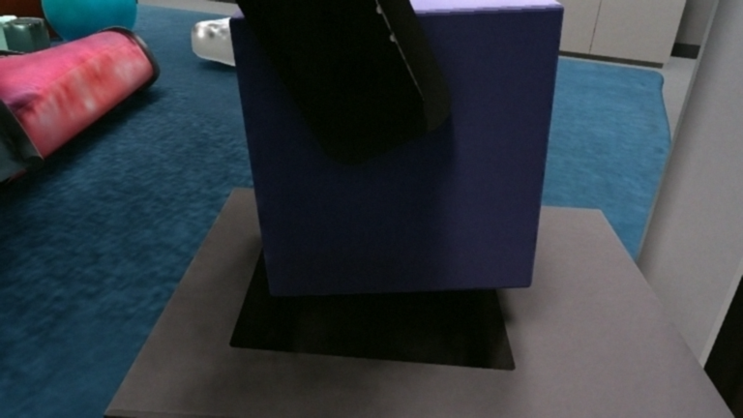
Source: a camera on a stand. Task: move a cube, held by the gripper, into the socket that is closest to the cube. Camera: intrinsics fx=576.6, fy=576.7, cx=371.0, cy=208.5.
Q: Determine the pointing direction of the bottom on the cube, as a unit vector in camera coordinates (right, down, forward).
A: [0.04, 0.88, 0.48]

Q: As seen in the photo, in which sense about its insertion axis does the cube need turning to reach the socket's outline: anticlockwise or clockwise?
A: clockwise

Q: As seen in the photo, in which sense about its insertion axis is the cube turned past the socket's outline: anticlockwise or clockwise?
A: anticlockwise

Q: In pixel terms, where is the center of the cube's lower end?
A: [389, 227]

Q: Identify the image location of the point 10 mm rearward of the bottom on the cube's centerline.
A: [388, 188]

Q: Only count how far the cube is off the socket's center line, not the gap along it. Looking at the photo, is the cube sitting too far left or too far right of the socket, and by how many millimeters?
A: Too far right, 3.0 mm

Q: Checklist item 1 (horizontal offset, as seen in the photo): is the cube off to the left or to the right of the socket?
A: Right

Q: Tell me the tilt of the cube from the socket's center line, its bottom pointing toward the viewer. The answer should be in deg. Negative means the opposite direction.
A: -1

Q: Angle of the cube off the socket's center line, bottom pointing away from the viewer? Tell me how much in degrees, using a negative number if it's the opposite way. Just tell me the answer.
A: 1

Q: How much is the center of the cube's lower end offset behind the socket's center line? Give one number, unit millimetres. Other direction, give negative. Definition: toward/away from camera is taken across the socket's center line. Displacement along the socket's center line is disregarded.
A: 8.0

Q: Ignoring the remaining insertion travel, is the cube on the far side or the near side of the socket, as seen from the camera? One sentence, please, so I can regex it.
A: It is on the far side.

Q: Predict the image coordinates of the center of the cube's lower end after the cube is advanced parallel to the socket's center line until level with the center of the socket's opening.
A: [387, 257]

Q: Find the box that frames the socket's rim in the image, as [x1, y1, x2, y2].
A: [219, 211, 516, 370]

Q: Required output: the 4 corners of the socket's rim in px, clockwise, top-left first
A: [275, 211], [480, 223], [516, 370], [219, 350]

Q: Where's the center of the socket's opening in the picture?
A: [372, 276]

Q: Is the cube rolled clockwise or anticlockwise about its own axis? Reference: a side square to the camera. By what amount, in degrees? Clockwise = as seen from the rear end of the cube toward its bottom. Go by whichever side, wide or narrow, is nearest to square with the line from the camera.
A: 3° anticlockwise

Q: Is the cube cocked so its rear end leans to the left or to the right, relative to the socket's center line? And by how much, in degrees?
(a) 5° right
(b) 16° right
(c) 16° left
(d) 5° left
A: d

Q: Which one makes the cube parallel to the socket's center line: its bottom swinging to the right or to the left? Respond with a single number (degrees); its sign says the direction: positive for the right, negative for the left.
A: -5

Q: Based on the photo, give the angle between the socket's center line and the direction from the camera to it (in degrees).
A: 55
